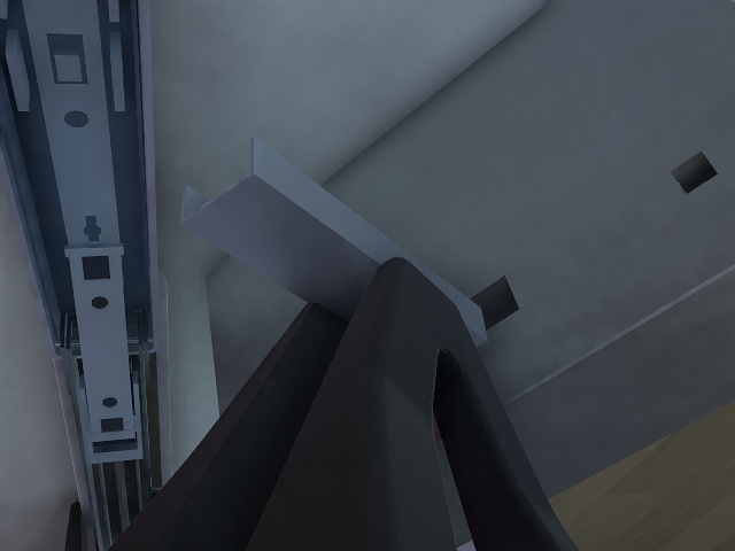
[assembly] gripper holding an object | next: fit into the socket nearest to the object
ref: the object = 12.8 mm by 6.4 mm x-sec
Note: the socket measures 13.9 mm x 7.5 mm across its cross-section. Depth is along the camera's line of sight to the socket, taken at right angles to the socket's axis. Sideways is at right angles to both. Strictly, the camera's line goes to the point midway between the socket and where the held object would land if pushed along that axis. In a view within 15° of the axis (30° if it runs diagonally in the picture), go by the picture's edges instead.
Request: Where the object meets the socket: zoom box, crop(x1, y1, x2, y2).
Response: crop(200, 131, 620, 551)
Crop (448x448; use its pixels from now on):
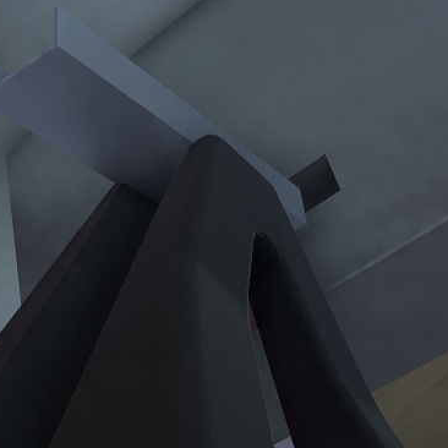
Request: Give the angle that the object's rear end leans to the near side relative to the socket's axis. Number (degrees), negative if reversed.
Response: -1.1
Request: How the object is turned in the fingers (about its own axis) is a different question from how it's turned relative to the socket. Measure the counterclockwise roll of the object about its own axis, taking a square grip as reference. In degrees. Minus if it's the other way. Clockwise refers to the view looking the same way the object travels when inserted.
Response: 1.1
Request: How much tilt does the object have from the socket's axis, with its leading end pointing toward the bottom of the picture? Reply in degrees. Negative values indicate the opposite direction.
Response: 0.7
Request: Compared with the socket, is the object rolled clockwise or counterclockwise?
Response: clockwise
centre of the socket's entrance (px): [296, 195]
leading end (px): [268, 223]
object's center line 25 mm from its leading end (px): [162, 151]
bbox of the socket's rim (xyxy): [255, 154, 340, 236]
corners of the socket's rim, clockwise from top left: [255, 200], [325, 154], [340, 190], [268, 236]
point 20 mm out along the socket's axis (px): [220, 141]
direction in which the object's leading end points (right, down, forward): [0.63, 0.44, 0.64]
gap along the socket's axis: 4.3 mm
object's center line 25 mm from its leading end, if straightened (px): [163, 155]
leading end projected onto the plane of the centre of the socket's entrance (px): [283, 233]
